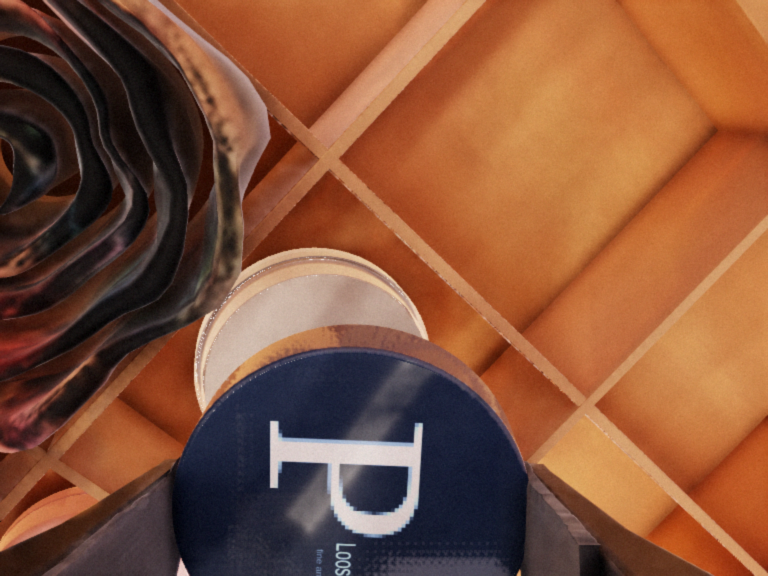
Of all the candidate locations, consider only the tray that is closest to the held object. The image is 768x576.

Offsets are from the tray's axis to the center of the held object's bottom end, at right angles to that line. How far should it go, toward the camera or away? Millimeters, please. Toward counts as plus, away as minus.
+1.5 mm
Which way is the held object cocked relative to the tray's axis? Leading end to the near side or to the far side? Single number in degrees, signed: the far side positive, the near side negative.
+4.6
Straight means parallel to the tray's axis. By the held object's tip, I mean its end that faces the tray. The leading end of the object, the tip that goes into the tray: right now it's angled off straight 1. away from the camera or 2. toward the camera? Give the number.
1
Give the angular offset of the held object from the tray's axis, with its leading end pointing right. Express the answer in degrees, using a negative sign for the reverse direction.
+11.1
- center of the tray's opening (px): [335, 432]
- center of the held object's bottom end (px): [354, 481]
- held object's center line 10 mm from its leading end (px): [352, 508]
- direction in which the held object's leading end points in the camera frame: [0.01, -0.24, 0.97]
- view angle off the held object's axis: 28.4°
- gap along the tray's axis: 0.0193 m
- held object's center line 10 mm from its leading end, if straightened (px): [364, 508]
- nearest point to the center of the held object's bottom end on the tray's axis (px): [350, 476]
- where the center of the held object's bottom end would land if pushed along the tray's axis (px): [340, 436]
